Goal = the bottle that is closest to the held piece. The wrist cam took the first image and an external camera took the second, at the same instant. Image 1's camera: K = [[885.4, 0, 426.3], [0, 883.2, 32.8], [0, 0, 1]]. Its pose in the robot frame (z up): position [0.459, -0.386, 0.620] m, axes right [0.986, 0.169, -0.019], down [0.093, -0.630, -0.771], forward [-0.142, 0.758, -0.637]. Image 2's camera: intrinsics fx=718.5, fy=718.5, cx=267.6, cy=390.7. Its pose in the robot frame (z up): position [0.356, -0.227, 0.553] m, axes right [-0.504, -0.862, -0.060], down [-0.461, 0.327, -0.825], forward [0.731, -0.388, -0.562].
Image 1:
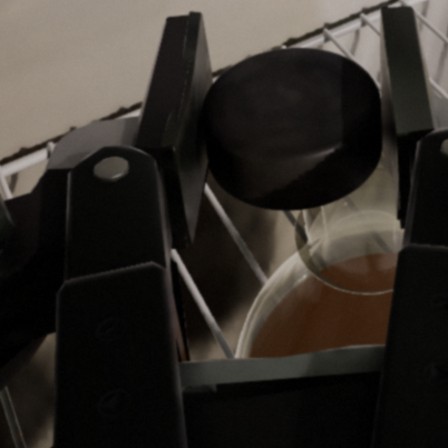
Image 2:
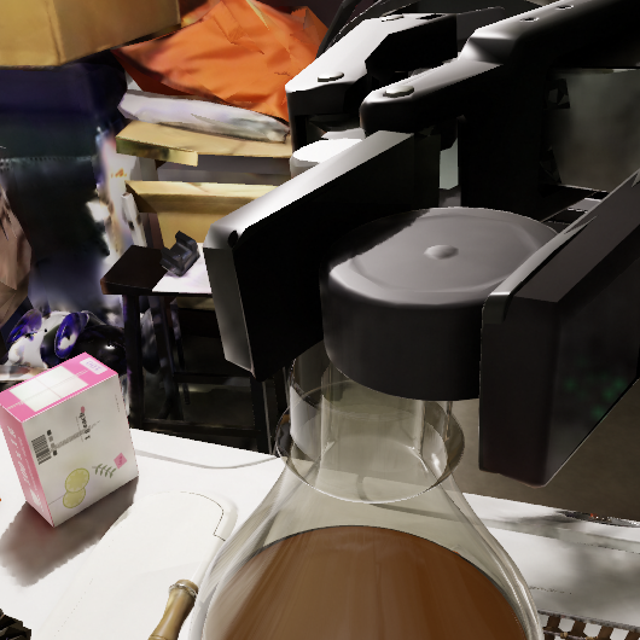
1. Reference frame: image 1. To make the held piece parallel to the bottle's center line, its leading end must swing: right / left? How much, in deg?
3° right
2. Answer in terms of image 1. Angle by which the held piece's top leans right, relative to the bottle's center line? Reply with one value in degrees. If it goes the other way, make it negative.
3
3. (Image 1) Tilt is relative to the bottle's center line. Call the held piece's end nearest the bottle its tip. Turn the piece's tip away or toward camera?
away
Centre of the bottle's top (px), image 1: (367, 183)
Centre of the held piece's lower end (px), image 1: (296, 147)
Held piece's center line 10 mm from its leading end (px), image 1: (292, 104)
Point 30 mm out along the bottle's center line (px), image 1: (355, 60)
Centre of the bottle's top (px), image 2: (370, 368)
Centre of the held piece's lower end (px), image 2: (441, 333)
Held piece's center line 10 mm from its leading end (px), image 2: (441, 262)
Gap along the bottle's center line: 0.0104 m
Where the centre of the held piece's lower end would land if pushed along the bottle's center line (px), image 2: (435, 399)
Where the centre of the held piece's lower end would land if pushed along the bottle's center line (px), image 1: (302, 186)
